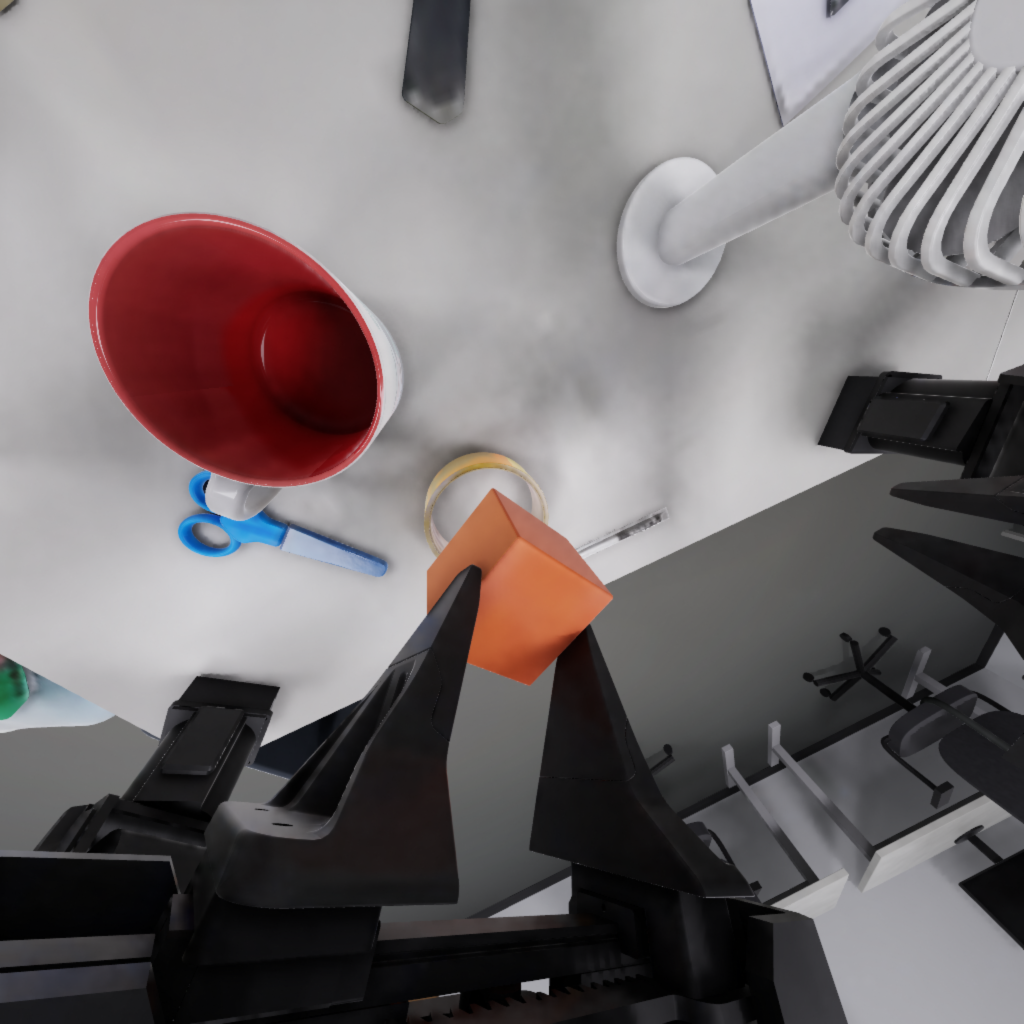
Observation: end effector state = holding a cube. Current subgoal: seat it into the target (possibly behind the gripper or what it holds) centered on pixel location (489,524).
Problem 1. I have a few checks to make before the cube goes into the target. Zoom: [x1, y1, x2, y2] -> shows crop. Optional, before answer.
[320, 340, 670, 690]
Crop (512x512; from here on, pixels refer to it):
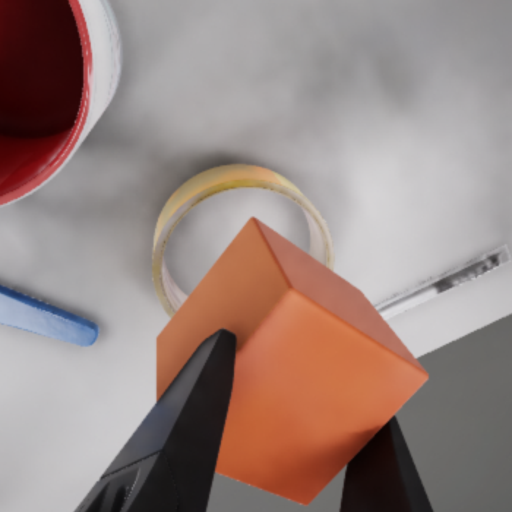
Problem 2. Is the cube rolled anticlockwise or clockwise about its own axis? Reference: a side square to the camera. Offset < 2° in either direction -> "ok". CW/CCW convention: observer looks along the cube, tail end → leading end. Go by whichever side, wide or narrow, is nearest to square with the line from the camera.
anticlockwise
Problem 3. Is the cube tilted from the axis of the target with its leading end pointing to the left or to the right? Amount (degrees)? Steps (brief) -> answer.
Leading end at (262, 313)
30 mm back along its center line: (283, 368)
If it were straight, that would be at (281, 369)
The difference has a component of 2.0 px to the right
At about 3.54 px/mm, that's 2.0 / 3.54 = 0.6 mm
Its tail end leans asin(0.6 / 30) = 1° that way, so its leading end points to the left
Answer: 1° left
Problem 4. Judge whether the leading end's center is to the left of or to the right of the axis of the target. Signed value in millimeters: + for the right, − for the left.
-0.2
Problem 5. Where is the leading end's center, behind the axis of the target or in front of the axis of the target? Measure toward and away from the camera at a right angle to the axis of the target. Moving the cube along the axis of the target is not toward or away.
in front
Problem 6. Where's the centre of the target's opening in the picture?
(247, 269)
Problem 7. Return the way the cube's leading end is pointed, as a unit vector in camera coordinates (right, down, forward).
[-0.24, -0.40, 0.88]
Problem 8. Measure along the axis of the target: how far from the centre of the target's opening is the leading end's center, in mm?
63.7 mm
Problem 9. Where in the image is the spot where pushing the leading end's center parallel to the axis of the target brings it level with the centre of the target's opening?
(237, 240)
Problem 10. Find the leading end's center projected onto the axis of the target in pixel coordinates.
(275, 349)
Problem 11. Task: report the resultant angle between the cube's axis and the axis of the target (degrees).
1
